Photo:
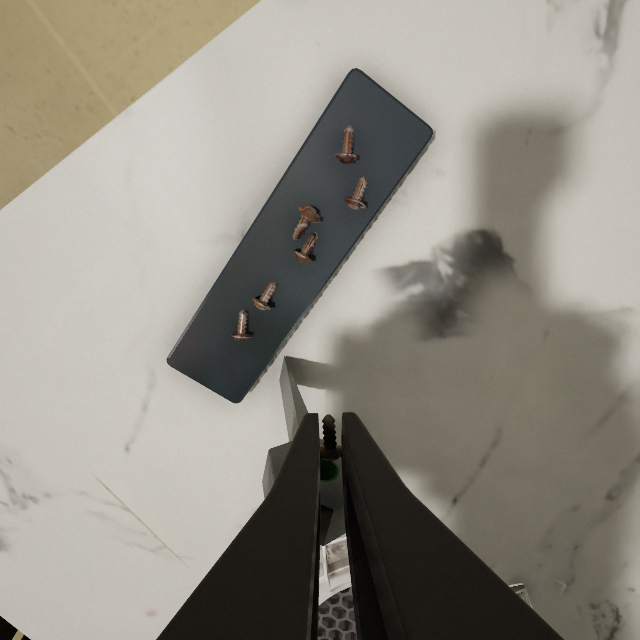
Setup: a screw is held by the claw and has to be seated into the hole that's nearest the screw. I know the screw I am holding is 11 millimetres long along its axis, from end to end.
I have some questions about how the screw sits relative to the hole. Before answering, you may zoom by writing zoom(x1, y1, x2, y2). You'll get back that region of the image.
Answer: zoom(210, 370, 430, 590)
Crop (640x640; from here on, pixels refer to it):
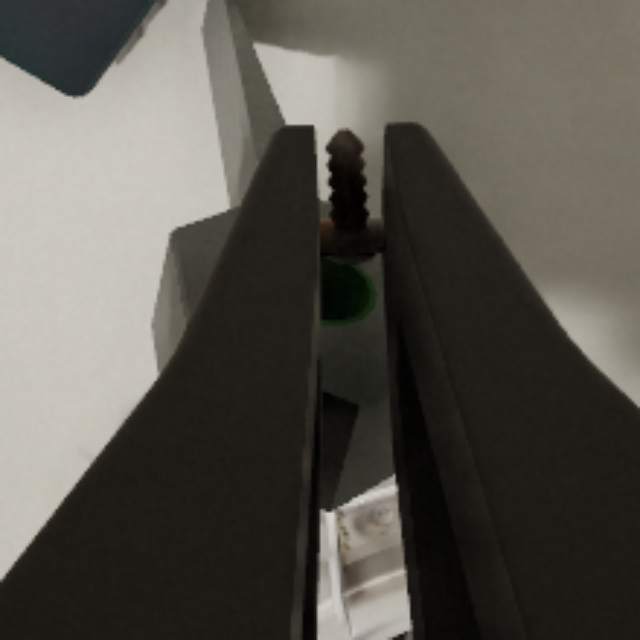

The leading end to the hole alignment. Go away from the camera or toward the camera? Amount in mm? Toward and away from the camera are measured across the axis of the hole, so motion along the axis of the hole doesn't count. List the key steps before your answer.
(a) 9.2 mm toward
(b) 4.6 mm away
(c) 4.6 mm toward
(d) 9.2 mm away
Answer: Leading end at [351, 255], hole at [320, 285]
Gap along the axis ≈ 10.5 mm
Pushed straight in, it lands at [324, 357]
Its miss has a component of 68.4 px toward the camera
Scale that way ≈ 7.41 px/mm
Offset = 68.4 / 7.41 = 9.2 mm
Answer: d

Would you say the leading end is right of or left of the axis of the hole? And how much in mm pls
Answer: right, 1.9 mm

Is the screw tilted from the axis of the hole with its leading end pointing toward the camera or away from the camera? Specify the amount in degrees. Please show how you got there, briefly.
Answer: If it were straight, the screw would be seen about 55° from end-on
It's seen about 63° from end-on
Its rear end leans 63 - 55 = 8° away from the camera, so its leading end points toward the camera
Answer: toward, 8 degrees

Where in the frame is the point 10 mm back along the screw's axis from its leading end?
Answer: [344, 140]

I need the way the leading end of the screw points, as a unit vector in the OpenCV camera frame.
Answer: [0.06, 0.98, 0.19]

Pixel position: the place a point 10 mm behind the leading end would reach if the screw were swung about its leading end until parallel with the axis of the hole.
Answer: [377, 152]
